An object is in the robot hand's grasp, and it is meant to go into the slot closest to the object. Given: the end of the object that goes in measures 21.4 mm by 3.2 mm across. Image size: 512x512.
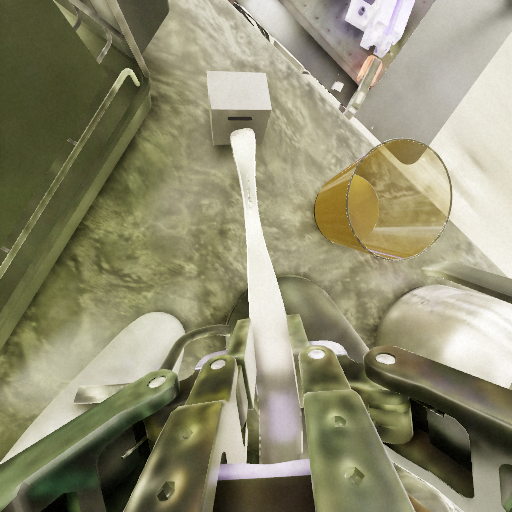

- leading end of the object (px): [241, 129]
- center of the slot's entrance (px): [240, 118]
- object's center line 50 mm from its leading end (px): [246, 168]
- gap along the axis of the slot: 13.5 mm
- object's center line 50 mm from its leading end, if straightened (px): [248, 182]
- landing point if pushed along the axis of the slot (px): [239, 116]

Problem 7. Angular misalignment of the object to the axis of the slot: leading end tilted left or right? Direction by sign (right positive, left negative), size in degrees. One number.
0.4

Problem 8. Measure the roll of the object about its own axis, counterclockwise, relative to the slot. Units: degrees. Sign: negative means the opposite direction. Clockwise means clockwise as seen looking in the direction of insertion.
13.8

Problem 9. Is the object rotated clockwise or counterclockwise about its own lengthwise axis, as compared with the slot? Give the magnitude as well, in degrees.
counterclockwise, 13.8 degrees

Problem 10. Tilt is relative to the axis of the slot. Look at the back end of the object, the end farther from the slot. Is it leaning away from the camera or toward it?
Toward it

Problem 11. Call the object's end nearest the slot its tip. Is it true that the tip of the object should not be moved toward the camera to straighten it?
No
